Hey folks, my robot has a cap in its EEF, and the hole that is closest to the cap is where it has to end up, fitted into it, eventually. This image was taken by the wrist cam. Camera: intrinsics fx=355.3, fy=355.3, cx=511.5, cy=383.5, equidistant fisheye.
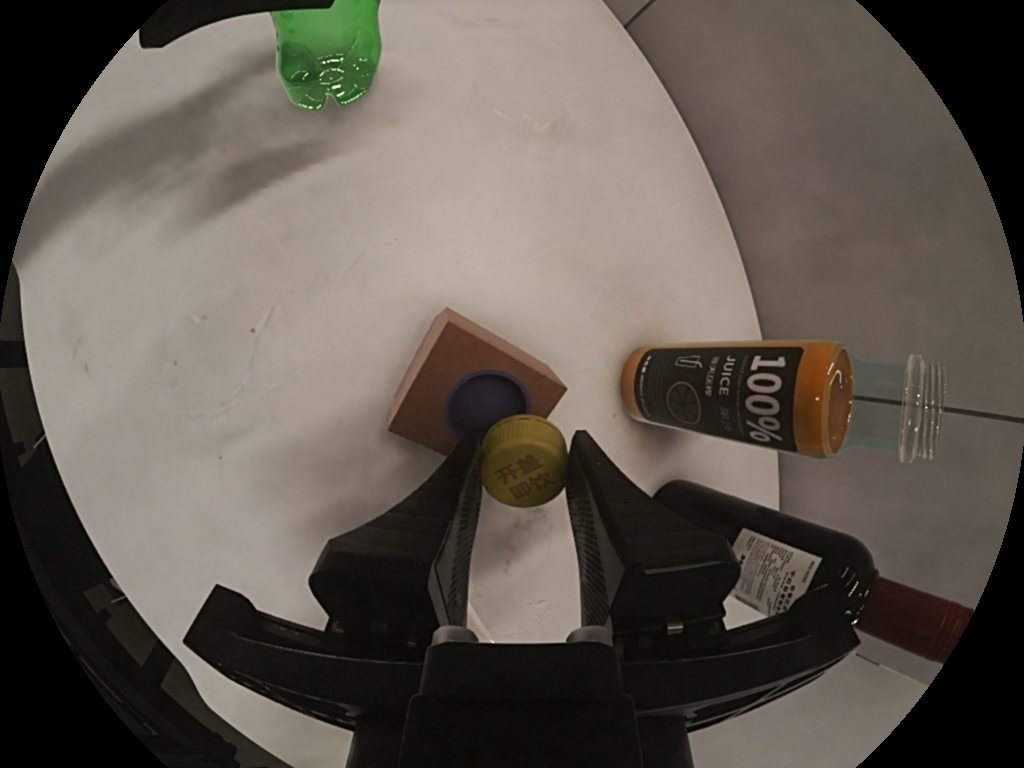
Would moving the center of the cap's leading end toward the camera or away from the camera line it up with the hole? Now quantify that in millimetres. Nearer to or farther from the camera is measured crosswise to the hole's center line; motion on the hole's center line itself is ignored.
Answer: 10.4 mm toward
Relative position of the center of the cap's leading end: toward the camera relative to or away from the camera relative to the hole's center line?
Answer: away
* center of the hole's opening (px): [487, 411]
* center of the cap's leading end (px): [524, 450]
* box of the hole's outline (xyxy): [447, 373, 526, 445]
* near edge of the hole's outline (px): [474, 376]
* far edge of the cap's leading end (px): [534, 481]
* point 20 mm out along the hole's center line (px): [495, 437]
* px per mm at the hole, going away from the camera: 2.2
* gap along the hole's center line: 18.8 mm
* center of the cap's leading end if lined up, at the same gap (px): [495, 435]
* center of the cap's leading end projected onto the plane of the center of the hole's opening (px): [513, 425]
